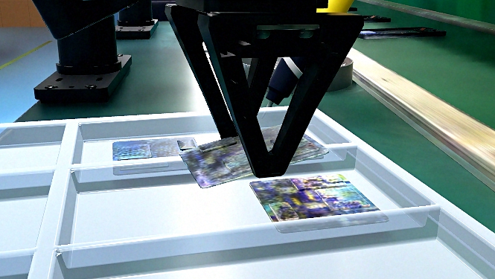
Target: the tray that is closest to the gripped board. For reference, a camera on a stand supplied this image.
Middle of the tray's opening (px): (238, 184)
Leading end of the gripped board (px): (250, 153)
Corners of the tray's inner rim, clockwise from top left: (69, 168), (357, 145), (436, 204), (55, 245)
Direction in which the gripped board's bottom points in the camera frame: [0.17, 0.93, 0.33]
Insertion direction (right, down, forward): [0.00, 0.95, 0.31]
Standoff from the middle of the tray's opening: 14.5 mm
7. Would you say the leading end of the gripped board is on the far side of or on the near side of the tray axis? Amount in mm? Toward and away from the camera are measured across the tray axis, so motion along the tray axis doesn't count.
Far side, 7.7 mm
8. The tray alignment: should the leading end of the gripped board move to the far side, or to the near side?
Near side
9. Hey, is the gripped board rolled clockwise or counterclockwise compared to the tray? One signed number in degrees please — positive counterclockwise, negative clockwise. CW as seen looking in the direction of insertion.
4
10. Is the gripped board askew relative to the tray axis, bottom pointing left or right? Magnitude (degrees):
Right, 10°
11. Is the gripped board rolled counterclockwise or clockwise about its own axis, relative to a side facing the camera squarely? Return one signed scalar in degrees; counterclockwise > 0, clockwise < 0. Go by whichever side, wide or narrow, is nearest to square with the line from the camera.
14
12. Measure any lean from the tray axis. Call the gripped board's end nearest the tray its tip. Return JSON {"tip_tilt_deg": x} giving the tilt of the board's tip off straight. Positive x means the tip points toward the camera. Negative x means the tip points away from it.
{"tip_tilt_deg": -2}
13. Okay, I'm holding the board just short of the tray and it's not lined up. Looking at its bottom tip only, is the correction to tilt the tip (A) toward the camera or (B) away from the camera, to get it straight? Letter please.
A
